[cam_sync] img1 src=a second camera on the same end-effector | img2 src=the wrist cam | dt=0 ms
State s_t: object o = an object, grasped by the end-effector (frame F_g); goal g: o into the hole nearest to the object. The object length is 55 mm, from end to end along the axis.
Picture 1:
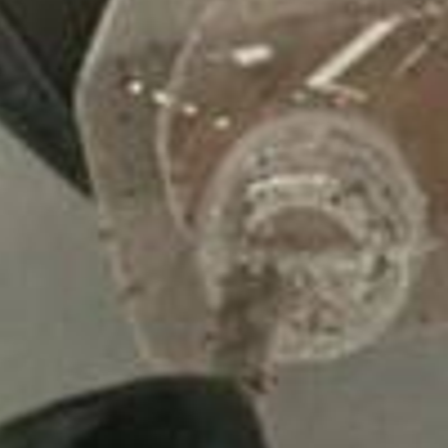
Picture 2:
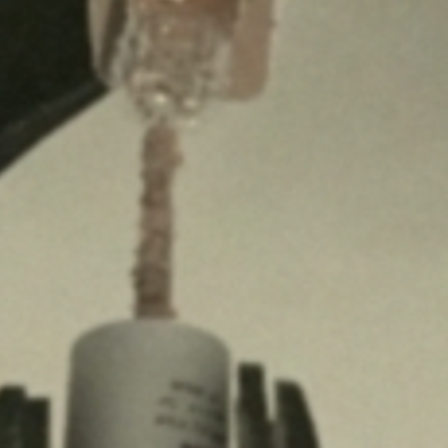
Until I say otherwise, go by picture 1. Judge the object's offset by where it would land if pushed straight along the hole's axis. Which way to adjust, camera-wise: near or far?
Near.
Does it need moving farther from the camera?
No.
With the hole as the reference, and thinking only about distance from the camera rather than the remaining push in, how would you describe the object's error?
Further from the camera than the target
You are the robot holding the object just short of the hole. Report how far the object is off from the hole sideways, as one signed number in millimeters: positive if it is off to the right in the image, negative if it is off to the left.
-1.6 mm
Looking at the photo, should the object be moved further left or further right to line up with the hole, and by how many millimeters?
Further right, 1.6 mm
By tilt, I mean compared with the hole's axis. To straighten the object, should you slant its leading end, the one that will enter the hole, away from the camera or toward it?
away
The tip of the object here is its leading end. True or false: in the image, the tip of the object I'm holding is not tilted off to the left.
False
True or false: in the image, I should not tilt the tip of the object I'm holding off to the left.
True
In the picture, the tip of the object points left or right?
left
